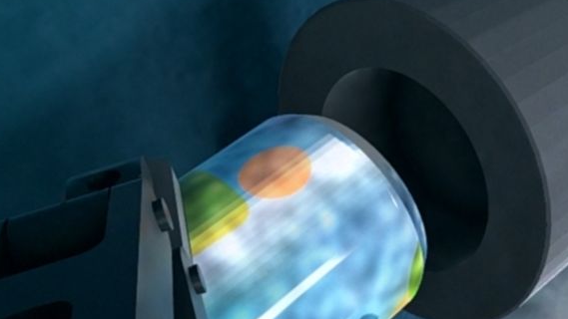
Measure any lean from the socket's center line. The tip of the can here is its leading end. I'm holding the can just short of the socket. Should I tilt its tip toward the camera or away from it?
Away from the camera.
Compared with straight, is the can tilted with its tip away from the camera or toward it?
It's tilted with its tip toward the camera.
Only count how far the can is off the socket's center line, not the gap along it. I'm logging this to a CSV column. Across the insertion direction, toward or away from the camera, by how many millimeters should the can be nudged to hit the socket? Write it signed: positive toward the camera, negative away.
-7.9
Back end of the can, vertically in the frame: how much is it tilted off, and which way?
6°, down
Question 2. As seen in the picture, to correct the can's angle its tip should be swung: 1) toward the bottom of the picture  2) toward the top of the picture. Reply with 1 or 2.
1
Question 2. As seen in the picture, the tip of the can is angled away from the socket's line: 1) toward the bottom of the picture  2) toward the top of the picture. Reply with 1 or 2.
2
